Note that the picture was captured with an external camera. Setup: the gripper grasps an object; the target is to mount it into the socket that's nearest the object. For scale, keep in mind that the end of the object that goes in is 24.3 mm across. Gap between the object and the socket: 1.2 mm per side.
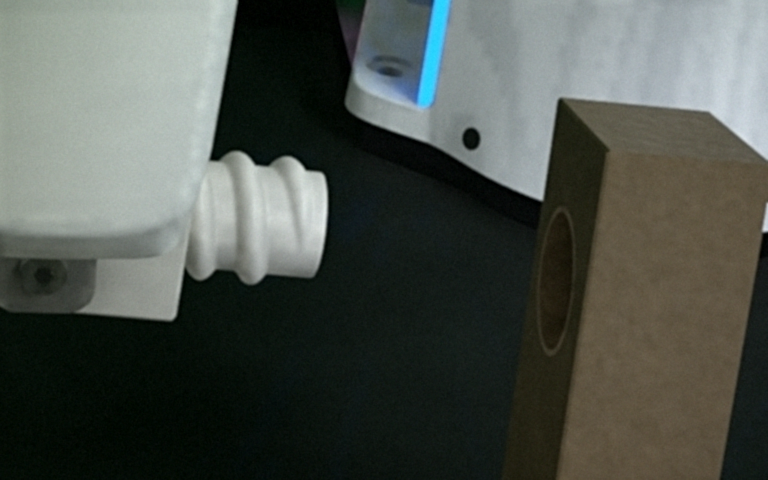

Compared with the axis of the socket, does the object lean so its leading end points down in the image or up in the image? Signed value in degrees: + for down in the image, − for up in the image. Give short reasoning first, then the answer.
Leading end at (316, 225)
20 mm back along its center line: (210, 214)
If it were straight, that would be at (209, 216)
The difference has a component of 1.4 px up in the image
At about 5.4 px/mm, that's 1.4 / 5.4 = 0.3 mm
Its tail end leans asin(0.3 / 20) = 1° that way, so its leading end points down in the image
Answer: 1
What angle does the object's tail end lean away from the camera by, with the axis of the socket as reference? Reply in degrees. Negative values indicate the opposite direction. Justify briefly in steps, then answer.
If it were straight, the object would be seen about 83° from end-on
It's seen about 80° from end-on
Its tail end leans 83 - 80 = 3° towards the camera, so its leading end points away from the camera
Answer: -3
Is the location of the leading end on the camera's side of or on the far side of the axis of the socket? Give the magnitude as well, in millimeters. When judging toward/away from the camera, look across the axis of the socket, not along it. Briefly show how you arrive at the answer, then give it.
Leading end at (316, 225), socket at (555, 280)
Gap along the axis ≈ 47.7 mm
Pushed straight in, it lands at (564, 246)
Its miss has a component of 5.6 px towards the camera
Scale that way ≈ 1.24 px/mm
Offset = 5.6 / 1.24 = 4.5 mm
Answer: Camera's side, 4.5 mm
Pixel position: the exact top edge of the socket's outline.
(561, 211)
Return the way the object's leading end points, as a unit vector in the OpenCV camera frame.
[0.97, 0.09, 0.21]
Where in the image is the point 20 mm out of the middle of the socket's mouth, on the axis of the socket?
(453, 272)
